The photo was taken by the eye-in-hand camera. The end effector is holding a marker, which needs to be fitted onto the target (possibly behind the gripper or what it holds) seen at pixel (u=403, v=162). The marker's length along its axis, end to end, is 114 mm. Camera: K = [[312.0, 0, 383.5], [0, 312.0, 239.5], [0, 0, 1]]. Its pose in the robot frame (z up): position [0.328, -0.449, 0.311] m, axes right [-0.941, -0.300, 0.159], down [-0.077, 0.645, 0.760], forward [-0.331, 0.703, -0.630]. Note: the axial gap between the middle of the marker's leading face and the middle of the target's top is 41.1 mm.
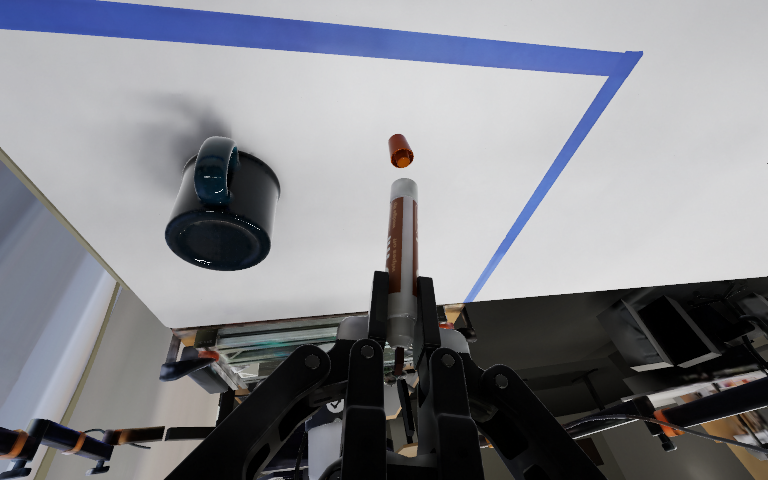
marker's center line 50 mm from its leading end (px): [402, 249]
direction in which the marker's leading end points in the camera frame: [0.06, -0.77, 0.64]
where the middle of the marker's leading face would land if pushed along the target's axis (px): [393, 151]

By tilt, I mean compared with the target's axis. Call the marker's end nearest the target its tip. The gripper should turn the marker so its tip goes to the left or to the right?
So the tip goes to the left.

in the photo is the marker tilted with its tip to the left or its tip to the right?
right

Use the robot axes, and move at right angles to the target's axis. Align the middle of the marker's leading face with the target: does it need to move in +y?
yes

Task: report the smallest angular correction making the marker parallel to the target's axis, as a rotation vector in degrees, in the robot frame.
[4, -12, 0]

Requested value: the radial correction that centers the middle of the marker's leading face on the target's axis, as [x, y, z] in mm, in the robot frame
[-11.4, 8.0, 0.0]

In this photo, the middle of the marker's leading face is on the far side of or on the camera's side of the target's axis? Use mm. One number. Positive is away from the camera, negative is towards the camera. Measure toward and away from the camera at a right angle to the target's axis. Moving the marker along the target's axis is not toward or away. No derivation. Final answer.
-13.1

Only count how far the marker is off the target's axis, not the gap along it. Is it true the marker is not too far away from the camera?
Yes

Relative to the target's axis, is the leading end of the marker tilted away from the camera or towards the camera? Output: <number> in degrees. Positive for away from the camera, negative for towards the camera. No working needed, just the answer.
+4

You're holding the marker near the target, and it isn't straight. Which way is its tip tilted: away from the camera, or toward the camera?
away
